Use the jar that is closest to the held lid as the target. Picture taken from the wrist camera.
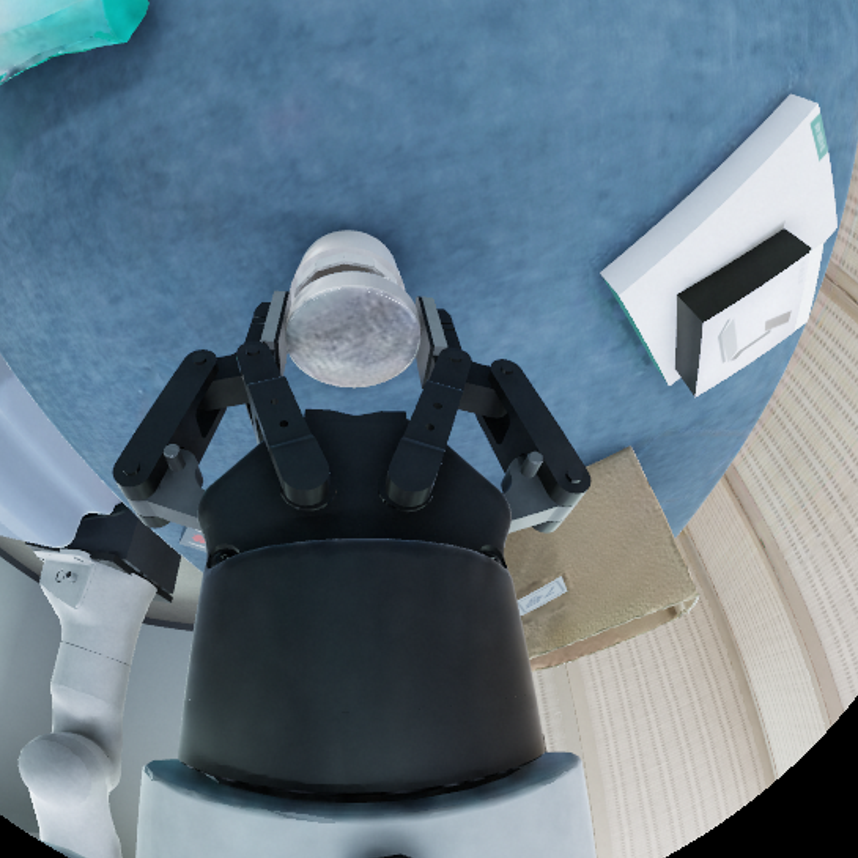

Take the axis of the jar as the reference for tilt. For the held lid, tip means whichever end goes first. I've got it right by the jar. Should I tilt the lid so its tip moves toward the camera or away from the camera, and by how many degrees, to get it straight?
Tip away from the camera, 4°
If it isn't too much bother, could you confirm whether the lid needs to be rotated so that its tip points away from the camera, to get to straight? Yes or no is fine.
Yes
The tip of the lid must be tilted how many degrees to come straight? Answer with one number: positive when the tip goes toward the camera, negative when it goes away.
-4°
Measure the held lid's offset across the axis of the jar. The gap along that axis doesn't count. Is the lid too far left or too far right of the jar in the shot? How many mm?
Right, 3 mm
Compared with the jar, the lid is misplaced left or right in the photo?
Right
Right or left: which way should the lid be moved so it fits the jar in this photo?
left
